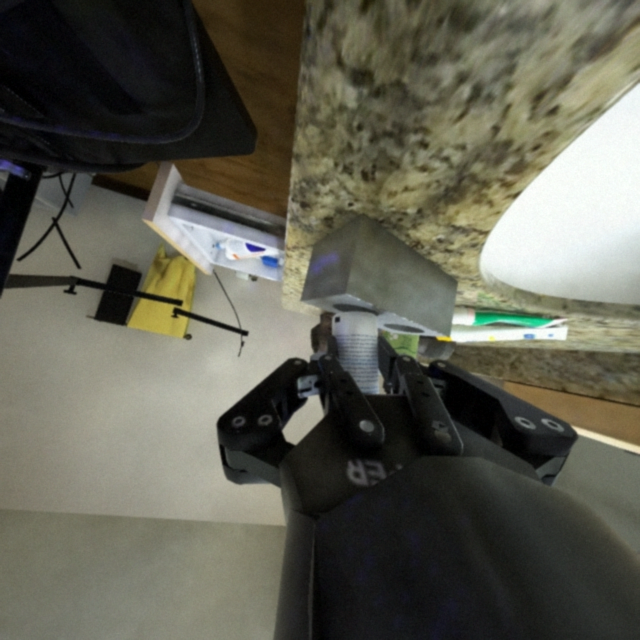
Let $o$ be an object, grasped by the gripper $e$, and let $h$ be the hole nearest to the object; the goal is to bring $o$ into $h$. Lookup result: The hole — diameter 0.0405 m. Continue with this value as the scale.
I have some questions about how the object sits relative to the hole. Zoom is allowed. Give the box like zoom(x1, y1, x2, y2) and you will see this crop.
zoom(300, 270, 410, 380)
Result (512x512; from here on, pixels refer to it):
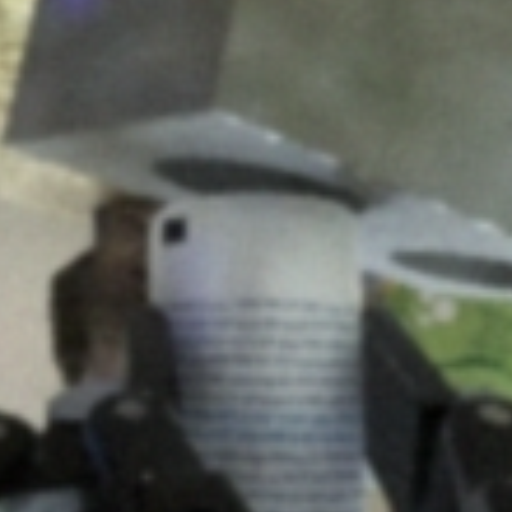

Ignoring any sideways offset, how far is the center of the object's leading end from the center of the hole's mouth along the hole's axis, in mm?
4.6 mm

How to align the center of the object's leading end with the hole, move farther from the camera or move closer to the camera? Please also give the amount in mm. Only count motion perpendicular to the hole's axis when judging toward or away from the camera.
Hard to tell from this view: probably between 1.0 mm closer and 17.0 mm farther. I'd look again from closer, or from another side.

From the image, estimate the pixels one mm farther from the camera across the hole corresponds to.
1.1

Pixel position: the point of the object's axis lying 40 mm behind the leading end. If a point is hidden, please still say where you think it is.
(254, 431)

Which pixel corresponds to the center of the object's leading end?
(252, 210)

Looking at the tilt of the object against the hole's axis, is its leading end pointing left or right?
Left

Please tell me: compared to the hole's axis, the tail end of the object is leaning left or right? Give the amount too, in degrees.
Right, 12°

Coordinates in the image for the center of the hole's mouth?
(257, 189)

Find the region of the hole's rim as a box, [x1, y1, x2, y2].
[152, 157, 367, 217]

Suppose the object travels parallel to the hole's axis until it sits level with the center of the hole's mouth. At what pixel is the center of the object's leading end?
(257, 186)

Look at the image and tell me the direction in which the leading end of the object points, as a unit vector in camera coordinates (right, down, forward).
[0.02, -0.99, 0.17]

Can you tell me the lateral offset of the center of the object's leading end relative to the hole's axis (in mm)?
2.8 mm
